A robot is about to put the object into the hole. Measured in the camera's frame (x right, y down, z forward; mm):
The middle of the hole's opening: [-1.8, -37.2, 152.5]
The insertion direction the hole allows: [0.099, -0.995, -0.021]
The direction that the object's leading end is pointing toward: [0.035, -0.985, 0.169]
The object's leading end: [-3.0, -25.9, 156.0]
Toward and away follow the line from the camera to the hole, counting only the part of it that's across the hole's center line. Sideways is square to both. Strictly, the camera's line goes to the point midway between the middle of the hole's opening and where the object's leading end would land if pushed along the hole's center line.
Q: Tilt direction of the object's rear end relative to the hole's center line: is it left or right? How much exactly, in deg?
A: 3° right

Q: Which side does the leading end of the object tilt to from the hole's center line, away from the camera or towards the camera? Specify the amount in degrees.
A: 11° away

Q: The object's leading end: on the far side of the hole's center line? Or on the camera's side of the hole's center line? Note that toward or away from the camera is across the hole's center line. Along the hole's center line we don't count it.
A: Far side
